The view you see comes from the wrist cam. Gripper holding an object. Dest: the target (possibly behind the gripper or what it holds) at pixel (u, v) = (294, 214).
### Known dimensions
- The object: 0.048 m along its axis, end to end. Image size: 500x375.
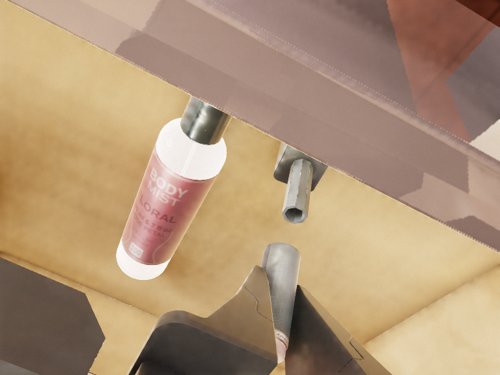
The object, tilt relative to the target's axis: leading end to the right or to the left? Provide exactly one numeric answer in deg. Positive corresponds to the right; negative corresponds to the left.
0

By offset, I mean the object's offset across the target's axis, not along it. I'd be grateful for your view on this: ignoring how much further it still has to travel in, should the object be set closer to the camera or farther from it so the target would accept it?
closer

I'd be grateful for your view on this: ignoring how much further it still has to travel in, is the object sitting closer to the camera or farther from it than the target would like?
farther
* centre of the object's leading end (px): (282, 254)
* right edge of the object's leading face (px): (300, 258)
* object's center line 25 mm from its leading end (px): (273, 302)
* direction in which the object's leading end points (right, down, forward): [0.20, -0.65, 0.73]
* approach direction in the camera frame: [0.20, -0.64, 0.74]
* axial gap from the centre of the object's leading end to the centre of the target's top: 25.4 mm
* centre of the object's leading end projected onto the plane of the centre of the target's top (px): (288, 216)
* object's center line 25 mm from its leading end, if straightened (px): (273, 302)
